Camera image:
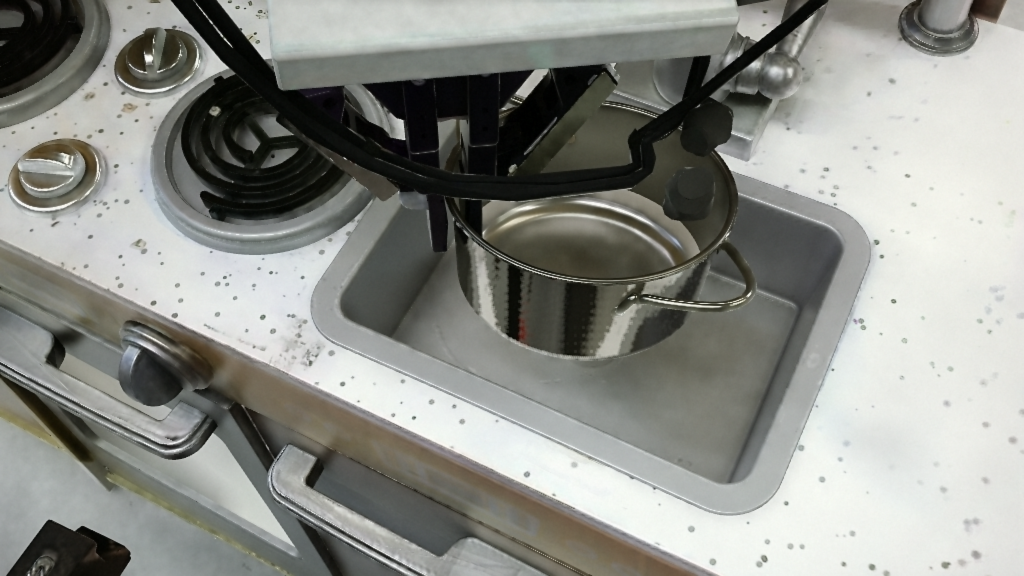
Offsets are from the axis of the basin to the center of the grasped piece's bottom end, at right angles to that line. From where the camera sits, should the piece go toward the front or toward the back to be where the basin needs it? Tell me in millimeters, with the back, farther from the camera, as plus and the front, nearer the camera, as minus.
+24.8 mm
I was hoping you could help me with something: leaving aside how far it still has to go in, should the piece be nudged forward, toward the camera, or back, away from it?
back
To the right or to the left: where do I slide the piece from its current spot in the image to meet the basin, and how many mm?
To the right, 7.3 mm
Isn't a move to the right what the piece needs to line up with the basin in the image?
Yes
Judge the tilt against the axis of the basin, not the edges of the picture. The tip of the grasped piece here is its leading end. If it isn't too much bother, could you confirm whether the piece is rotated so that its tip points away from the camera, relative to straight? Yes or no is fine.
No
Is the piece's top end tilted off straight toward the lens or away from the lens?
Away from the lens, 14 degrees.
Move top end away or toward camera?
toward
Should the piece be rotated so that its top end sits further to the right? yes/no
no
